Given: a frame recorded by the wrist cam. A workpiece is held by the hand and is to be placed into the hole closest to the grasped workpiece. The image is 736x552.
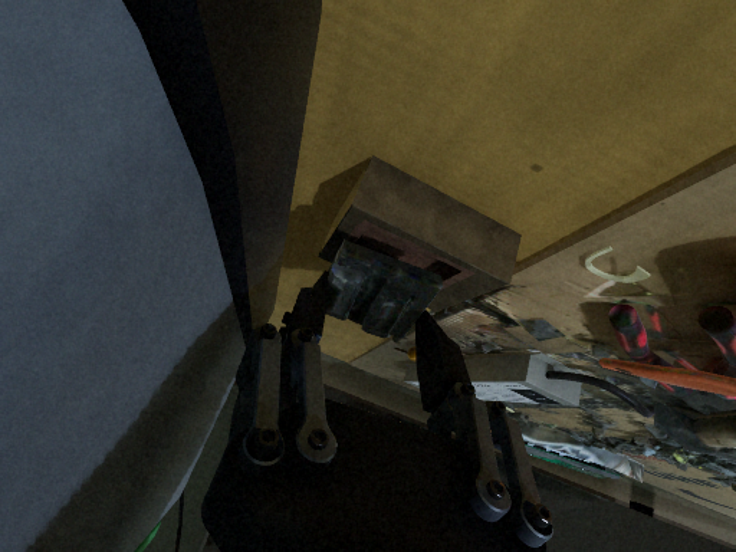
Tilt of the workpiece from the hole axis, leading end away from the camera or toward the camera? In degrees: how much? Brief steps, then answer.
If it were straight, the workpiece would be seen about 69° from end-on
It's seen about 40° from end-on
Its back end leans 69 - 40 = 29° toward the camera, so its leading end points away from the camera
Answer: Away, 29°
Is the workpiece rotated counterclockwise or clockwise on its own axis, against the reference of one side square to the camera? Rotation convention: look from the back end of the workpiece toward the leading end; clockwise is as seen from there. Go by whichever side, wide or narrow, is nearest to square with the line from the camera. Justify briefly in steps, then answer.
Across its leading end, its midline runs from (328, 267) to (420, 302)
Square to the camera, that would run from (325, 282) to (426, 288)
So it's rolled about 22° clockwise
Answer: Clockwise
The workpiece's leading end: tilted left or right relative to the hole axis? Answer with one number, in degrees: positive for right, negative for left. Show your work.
Leading end at (375, 285)
10 mm back along its center line: (374, 297)
If it were straight, that would be at (369, 302)
The difference has a component of 3.9 px right
At about 1.95 px/mm, that's 3.9 / 1.95 = 2.0 mm
Its back end leans asin(2.0 / 10) = 12° that way, so its leading end points left
Answer: -12
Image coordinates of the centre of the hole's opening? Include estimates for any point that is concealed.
(400, 262)
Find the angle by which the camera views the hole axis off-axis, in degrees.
65°
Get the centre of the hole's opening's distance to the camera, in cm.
22.1 cm
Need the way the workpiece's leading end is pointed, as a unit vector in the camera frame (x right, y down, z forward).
[0.05, -0.63, 0.78]
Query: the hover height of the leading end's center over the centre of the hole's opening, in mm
20.5 mm
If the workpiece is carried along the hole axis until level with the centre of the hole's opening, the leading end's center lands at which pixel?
(387, 252)
